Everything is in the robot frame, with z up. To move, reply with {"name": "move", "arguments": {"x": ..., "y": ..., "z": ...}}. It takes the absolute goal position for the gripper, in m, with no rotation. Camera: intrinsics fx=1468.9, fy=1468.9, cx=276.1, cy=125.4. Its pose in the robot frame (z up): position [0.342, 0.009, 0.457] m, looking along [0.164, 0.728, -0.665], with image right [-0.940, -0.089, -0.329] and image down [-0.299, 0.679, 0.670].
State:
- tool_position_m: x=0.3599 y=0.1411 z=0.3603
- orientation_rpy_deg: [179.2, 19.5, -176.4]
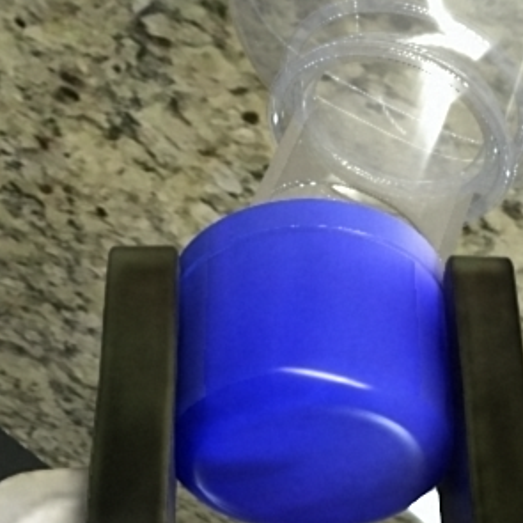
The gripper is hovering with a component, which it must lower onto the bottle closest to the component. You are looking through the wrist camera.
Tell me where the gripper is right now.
x=0.3599 y=0.1411 z=0.3603

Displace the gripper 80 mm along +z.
{"name": "move", "arguments": {"x": 0.3599, "y": 0.1411, "z": 0.4403}}

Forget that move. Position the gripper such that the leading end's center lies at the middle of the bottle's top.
{"name": "move", "arguments": {"x": 0.3587, "y": 0.1480, "z": 0.3476}}
